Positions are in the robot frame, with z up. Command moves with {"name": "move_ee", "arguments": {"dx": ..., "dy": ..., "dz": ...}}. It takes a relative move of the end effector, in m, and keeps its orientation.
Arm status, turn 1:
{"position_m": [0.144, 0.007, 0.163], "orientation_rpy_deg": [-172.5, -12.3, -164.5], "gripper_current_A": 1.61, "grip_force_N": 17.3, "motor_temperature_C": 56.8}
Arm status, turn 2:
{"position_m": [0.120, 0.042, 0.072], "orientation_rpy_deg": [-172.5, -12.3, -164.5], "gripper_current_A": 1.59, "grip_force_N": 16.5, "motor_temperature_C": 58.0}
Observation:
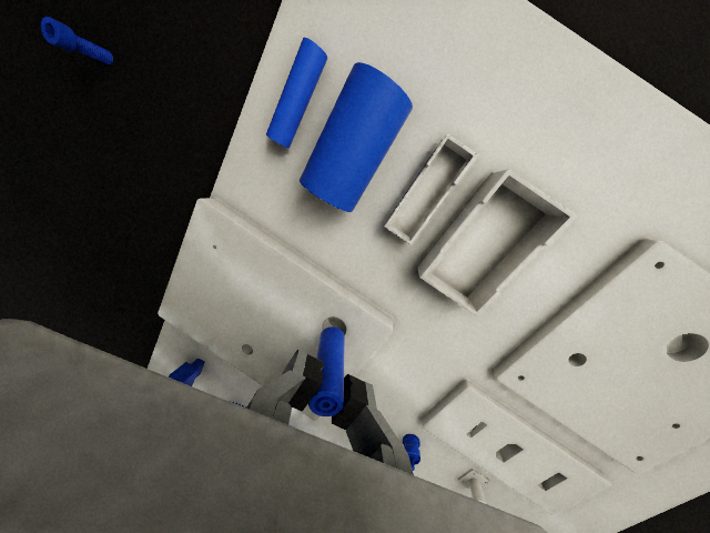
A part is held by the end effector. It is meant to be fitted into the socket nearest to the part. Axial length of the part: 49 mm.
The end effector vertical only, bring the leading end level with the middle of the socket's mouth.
{"name": "move_ee", "arguments": {"dx": 0.000, "dy": 0.000, "dz": -0.005}}
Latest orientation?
[-172.5, -12.3, -164.5]
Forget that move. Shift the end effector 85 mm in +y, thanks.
{"name": "move_ee", "arguments": {"dx": 0.000, "dy": 0.085, "dz": 0.000}}
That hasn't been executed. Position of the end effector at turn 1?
[0.144, 0.007, 0.163]
